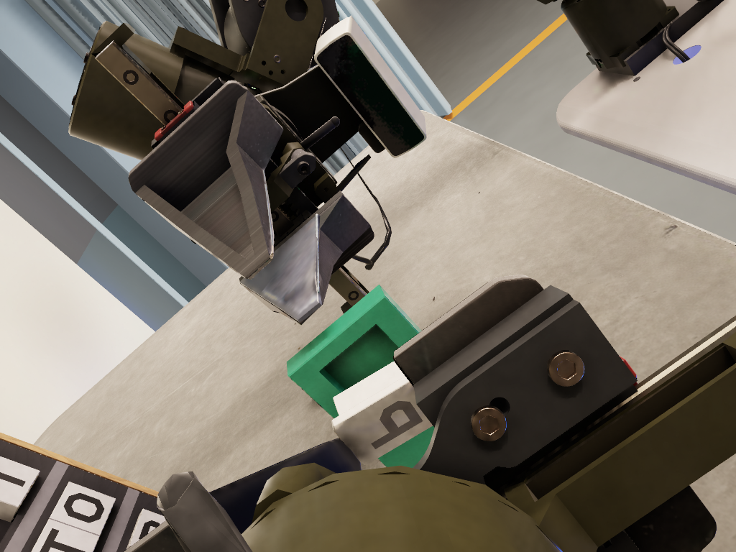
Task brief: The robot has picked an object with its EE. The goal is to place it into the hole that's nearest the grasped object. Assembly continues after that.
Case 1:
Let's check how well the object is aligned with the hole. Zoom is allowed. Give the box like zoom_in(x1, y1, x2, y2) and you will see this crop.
zoom_in(260, 300, 460, 500)
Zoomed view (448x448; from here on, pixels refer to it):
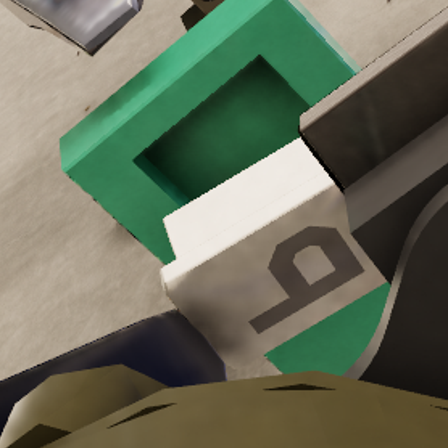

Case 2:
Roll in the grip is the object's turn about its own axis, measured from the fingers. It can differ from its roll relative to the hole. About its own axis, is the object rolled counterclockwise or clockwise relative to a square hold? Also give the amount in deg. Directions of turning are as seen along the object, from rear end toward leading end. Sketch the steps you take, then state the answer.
Across its leading end, its midline runs from (197, 263) to (338, 180)
Square in the fingers, that would run from (203, 269) to (333, 174)
So it's rolled about 7° clockwise
So: Clockwise, 7 deg

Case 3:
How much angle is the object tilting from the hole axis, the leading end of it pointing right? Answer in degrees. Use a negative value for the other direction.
-4

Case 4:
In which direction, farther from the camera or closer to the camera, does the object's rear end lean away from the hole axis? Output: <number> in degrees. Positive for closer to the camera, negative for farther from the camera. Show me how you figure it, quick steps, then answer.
If it were straight, the object would be seen about 33° from end-on
It's seen about 45° from end-on
Its rear end leans 45 - 33 = 12° farther from the camera, so its leading end points closer to the camera
So: -12

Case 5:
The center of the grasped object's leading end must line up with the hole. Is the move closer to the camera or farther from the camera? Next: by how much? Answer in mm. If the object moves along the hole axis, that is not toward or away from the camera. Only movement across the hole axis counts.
Farther, 3.6 mm

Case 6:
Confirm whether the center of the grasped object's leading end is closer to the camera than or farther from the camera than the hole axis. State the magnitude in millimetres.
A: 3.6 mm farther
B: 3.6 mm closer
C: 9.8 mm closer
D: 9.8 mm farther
B

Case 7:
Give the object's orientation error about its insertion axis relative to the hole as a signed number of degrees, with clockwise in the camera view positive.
10°

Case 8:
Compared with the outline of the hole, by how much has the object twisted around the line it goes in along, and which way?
Clockwise, 10°.

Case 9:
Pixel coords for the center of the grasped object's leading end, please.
(268, 221)

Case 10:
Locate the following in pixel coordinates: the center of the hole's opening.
(246, 158)

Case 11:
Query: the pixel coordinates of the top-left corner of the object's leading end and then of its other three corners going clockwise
(161, 217), (306, 131), (368, 225), (232, 306)

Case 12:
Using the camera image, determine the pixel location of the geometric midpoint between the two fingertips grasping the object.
(284, 261)

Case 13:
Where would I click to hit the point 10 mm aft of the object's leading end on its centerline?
(289, 270)

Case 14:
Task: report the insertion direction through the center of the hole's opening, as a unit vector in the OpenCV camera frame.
[-0.16, -0.35, 0.92]

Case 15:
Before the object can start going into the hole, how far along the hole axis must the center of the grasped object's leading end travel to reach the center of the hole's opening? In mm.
24.3 mm

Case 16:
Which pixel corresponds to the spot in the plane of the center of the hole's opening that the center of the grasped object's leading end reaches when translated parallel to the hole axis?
(240, 139)

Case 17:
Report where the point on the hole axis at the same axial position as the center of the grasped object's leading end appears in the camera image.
(274, 242)
